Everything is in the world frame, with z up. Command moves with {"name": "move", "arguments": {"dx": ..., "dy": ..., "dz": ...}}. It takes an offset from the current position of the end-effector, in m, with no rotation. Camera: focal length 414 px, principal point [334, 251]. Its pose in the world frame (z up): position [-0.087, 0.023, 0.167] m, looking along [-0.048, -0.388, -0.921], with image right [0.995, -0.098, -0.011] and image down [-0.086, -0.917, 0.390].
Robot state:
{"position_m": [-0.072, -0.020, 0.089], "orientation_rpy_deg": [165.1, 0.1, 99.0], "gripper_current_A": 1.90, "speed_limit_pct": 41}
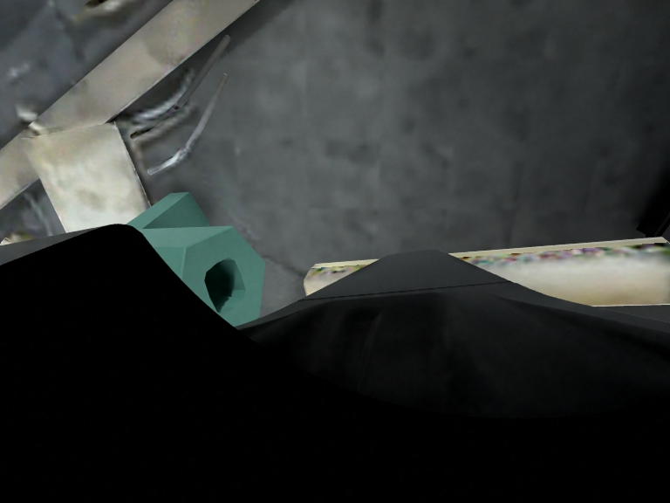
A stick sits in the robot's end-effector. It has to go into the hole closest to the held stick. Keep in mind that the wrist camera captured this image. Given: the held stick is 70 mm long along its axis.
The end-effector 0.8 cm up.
{"name": "move", "arguments": {"dx": 0.000, "dy": 0.000, "dz": 0.008}}
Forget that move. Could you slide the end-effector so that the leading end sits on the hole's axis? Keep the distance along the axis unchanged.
{"name": "move", "arguments": {"dx": -0.004, "dy": 0.003, "dz": 0.006}}
